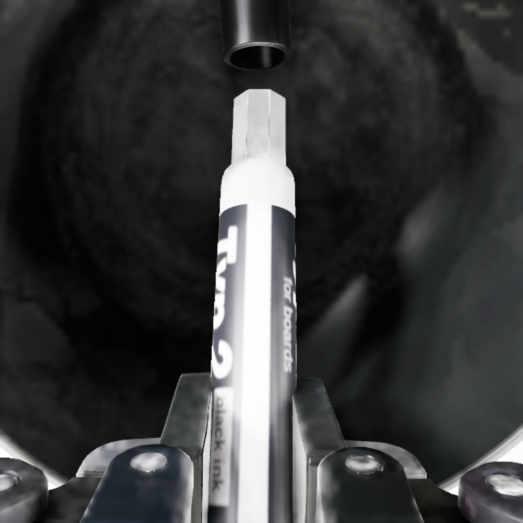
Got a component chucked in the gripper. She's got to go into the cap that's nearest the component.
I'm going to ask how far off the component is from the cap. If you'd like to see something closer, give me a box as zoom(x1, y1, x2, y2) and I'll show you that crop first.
zoom(60, 10, 330, 280)
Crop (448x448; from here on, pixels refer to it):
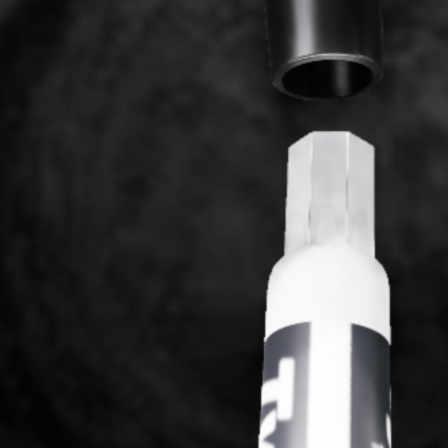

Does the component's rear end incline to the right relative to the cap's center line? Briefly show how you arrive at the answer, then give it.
Leading end at (331, 157)
30 mm back along its center line: (327, 345)
If it were straight, that would be at (343, 361)
The difference has a component of 14.8 px to the left
At about 7.16 px/mm, that's 14.8 / 7.16 = 2.1 mm
Its rear end leans asin(2.1 / 30) = 4° that way, so its leading end points to the right
So: no

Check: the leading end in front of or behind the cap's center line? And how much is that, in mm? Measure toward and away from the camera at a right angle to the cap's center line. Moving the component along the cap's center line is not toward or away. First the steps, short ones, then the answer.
Leading end at (331, 157), cap at (327, 79)
Gap along the axis ≈ 10.4 mm
Pushed straight in, it lands at (327, 88)
Its miss has a component of 8.8 px away from the viewer
Scale that way ≈ 2.85 px/mm
Offset = 8.8 / 2.85 = 3.1 mm
So: behind, 3.1 mm

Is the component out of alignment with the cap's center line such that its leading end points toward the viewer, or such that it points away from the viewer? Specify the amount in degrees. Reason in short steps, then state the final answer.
If it were straight, the component would be seen about 71° from end-on
It's seen about 55° from end-on
Its rear end leans 71 - 55 = 16° toward the viewer, so its leading end points away from the viewer
So: away, 16°
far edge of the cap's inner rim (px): (328, 97)
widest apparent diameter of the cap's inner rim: 92 px
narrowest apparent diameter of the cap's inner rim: 38 px
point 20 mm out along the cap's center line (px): (335, 215)
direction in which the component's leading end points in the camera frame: [0.02, -0.94, 0.34]
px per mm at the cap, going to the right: 7.0
